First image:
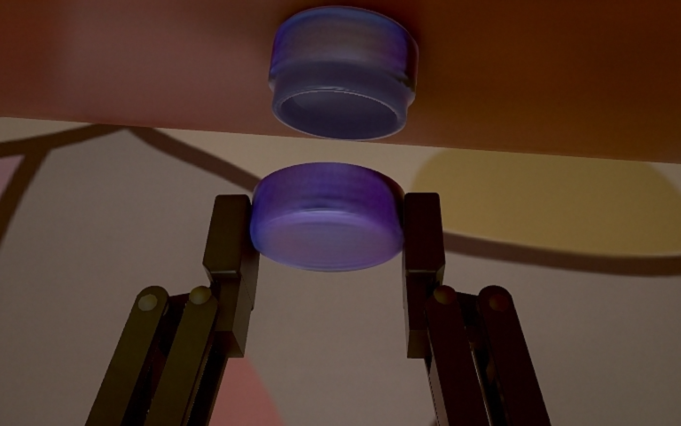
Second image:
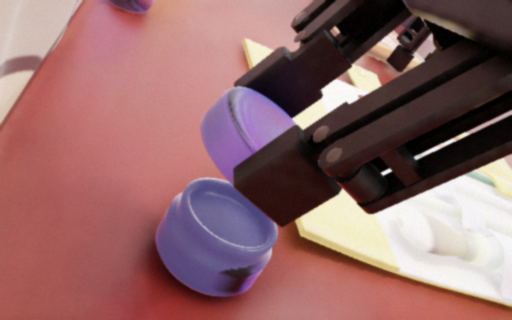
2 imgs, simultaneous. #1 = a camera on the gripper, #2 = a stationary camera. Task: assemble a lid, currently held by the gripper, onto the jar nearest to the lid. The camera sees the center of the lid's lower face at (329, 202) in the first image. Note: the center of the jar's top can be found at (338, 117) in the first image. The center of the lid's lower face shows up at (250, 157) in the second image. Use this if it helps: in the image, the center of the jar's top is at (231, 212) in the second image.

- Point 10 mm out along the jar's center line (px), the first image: (334, 158)
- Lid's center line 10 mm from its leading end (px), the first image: (328, 242)
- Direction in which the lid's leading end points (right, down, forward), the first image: [0.02, -0.89, 0.46]
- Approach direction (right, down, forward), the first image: [0.10, -0.97, 0.23]
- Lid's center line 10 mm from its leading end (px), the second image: (274, 134)
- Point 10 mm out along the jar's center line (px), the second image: (247, 187)
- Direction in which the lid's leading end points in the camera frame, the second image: [-0.66, 0.61, 0.45]
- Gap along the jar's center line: 19.4 mm
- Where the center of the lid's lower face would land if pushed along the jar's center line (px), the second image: (220, 207)
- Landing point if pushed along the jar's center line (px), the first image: (337, 123)
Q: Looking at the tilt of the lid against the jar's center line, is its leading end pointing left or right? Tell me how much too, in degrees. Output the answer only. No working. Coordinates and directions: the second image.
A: 15 degrees left
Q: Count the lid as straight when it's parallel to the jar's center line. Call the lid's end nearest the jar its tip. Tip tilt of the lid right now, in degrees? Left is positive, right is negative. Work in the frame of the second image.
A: +15°
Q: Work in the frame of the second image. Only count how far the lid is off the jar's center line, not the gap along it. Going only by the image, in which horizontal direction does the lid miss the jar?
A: Leftward
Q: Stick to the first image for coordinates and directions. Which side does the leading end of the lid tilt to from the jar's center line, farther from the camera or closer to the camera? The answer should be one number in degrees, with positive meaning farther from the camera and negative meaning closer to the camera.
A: +14
